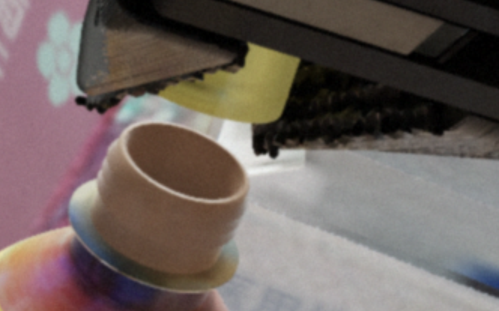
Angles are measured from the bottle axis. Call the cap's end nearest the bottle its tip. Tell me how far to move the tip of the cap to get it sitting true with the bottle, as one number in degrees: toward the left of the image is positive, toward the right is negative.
3°
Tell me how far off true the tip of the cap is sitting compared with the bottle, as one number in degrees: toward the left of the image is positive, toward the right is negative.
-3°
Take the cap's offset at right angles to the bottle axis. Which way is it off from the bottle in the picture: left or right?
Left
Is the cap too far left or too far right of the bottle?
left
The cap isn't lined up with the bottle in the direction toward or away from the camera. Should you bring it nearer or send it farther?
Farther
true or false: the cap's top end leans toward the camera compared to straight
false
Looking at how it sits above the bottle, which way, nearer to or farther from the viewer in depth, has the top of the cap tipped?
Away from the viewer
